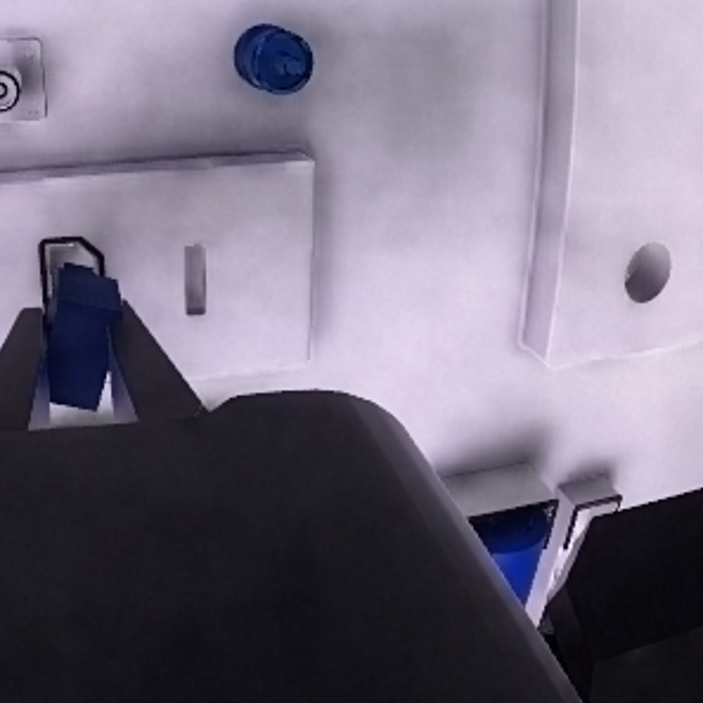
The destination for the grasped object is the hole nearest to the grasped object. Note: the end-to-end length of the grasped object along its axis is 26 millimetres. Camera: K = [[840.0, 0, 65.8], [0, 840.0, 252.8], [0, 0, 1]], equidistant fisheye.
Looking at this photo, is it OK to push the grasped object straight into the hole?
No. Move the grasped object 1 mm closer to the camera. Then slide it straight in.
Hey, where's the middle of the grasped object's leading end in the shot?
(73, 301)
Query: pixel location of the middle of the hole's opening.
(73, 285)
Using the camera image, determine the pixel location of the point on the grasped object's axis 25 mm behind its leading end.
(78, 354)
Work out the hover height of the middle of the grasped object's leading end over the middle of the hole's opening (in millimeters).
7 mm
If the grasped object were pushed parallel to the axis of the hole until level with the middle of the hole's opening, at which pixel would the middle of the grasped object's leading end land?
(72, 289)
